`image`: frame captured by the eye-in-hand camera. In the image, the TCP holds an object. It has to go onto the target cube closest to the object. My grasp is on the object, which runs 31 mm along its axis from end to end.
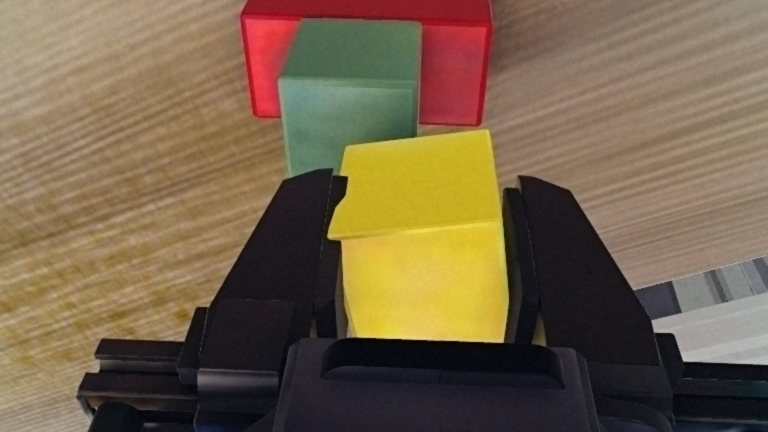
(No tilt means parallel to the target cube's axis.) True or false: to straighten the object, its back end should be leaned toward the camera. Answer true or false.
false
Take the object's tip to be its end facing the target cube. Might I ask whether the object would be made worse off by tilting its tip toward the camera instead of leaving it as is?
No
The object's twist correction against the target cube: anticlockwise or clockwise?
The twist correction is clockwise.
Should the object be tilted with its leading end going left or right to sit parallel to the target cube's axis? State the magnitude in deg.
0°
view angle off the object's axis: 34°
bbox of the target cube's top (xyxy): [275, 77, 419, 197]
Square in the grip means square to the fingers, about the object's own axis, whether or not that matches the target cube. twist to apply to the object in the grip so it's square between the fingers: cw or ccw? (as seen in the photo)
cw
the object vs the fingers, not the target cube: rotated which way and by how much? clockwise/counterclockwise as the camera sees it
counterclockwise, 9°
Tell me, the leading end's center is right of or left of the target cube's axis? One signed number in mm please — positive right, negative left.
+17.3
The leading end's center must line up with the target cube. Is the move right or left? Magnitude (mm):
17.3 mm left
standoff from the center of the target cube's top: 9.9 mm
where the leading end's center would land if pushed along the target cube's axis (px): [426, 168]
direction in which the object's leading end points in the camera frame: [0.06, -0.58, 0.81]
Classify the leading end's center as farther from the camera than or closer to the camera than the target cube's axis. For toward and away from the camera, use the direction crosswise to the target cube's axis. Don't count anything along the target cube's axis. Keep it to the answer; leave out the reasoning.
farther
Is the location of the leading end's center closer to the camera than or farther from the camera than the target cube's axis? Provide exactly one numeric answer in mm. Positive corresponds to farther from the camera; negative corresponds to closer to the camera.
+4.9
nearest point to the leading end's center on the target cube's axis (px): [344, 168]
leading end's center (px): [425, 196]
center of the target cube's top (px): [349, 141]
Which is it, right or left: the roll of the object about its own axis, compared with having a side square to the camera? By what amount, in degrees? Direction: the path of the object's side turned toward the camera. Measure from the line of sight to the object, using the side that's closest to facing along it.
8° left
